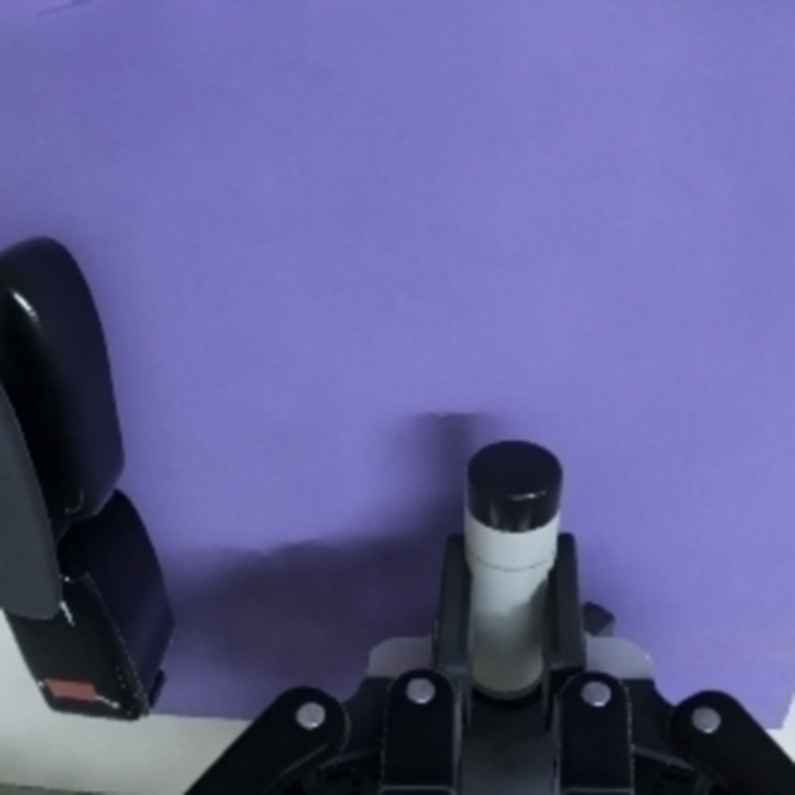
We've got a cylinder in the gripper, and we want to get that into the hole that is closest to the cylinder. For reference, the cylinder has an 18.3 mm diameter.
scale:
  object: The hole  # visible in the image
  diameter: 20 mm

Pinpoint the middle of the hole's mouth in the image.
[508, 679]
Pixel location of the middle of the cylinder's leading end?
[505, 669]
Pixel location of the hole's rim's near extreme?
[507, 710]
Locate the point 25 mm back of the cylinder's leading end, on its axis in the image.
[508, 596]
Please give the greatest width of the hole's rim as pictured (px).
82
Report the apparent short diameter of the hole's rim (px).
60
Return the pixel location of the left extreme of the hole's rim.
[467, 678]
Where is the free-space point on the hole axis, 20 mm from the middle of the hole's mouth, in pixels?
[509, 619]
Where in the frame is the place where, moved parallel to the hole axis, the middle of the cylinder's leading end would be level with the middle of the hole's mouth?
[504, 686]
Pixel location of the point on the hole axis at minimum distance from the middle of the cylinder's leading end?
[508, 662]
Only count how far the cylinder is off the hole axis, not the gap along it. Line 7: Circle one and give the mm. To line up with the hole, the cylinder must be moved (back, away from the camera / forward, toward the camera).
Back, away from the camera, 2.2 mm
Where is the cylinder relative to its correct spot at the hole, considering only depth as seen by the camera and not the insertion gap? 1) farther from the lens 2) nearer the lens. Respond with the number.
2
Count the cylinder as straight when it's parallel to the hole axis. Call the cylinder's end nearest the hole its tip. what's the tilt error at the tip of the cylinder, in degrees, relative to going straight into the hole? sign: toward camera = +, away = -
-5°
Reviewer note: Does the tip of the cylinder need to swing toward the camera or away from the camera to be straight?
The tip needs to swing 5° toward the camera.
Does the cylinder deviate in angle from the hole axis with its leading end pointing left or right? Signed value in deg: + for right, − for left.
-1
